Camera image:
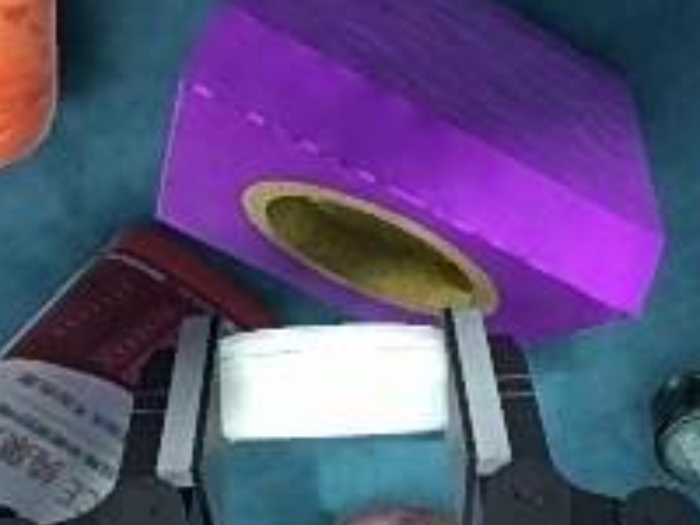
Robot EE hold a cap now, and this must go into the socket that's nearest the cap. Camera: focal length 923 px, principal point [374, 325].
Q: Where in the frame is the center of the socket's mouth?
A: [368, 255]
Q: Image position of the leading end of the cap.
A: [332, 337]
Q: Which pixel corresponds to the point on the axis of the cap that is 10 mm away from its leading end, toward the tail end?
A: [335, 392]
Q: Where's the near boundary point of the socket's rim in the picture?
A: [384, 219]
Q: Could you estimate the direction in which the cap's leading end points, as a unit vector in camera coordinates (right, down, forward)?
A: [-0.05, -0.99, 0.11]
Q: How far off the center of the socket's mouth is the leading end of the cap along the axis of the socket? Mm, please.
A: 17 mm
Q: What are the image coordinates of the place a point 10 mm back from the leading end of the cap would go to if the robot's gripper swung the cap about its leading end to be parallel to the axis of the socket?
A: [310, 387]
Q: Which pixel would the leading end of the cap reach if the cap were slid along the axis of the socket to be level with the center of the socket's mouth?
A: [368, 255]
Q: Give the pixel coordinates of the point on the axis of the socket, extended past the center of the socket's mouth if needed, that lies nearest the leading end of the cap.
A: [333, 337]
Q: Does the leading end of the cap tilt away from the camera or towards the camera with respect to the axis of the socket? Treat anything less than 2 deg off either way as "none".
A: Towards
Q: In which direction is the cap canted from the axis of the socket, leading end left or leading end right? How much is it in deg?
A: Left, 26 deg
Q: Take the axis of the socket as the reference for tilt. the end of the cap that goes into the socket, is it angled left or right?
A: left
